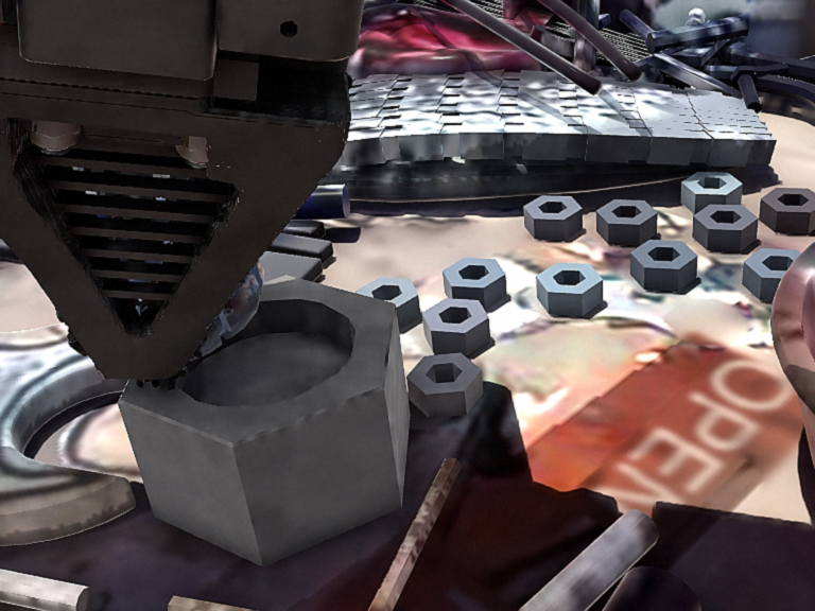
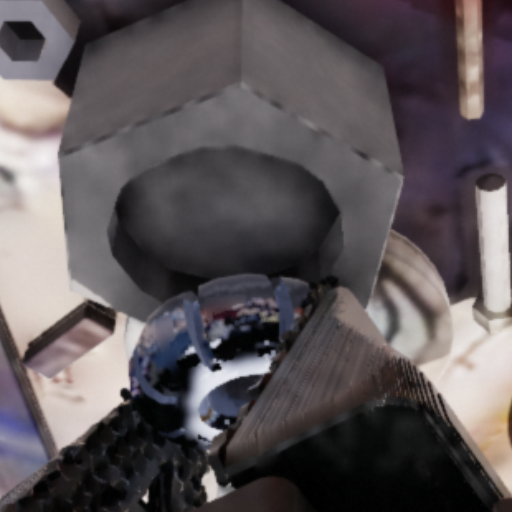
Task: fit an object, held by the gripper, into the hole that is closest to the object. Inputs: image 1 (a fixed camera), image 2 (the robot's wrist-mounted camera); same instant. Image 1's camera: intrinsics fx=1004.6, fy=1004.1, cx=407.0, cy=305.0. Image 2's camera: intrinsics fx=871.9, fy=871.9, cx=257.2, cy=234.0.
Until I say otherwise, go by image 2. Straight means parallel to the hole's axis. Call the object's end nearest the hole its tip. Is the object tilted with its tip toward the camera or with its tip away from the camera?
It's tilted 3° with its tip toward the camera.
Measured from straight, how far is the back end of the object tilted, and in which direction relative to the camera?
3°, away from the camera
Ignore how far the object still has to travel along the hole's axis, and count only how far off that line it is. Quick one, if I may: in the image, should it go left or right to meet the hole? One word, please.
left
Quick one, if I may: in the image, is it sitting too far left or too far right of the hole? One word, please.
right
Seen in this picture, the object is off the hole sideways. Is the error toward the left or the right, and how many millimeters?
Toward the right, 2.0 mm
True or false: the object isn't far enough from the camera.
False
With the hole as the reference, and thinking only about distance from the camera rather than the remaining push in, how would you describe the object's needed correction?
Closer to the camera
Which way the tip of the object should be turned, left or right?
It should be turned to the right.
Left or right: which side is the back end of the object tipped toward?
Right
